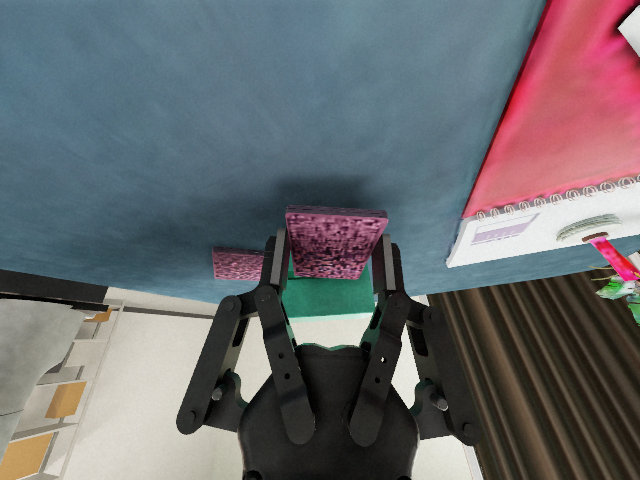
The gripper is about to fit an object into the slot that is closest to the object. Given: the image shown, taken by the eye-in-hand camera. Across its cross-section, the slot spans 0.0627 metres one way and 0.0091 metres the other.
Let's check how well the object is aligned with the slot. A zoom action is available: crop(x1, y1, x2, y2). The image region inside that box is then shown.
crop(230, 180, 370, 320)
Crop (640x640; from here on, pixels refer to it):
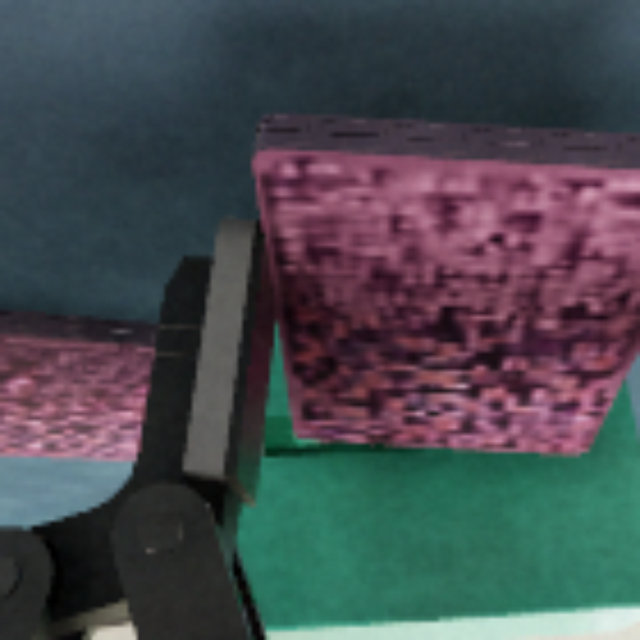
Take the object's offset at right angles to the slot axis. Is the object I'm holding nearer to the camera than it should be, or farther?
It's nearer than it should be.
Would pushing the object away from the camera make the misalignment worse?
No
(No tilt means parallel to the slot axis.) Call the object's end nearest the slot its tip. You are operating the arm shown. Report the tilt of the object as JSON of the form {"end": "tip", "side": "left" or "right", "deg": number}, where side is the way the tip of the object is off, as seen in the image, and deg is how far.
{"end": "tip", "side": "right", "deg": 4}
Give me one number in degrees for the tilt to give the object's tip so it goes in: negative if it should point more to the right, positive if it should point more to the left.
+4°
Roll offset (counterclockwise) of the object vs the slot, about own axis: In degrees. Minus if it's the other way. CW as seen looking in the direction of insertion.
-7
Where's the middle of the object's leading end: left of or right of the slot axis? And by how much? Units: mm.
7.5 mm right
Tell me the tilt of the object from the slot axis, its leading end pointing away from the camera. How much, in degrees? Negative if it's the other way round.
-4
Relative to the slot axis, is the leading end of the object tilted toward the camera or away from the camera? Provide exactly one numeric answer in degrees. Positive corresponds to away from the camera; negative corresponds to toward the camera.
-4
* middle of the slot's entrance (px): [404, 430]
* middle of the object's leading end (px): [440, 434]
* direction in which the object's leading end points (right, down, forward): [-0.04, 0.55, 0.84]
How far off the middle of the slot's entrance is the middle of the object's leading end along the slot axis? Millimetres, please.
Unclear at this size: probably 8 to 29 mm. A closer look would settle it.
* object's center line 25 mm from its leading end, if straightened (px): [456, 390]
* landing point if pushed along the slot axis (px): [434, 452]
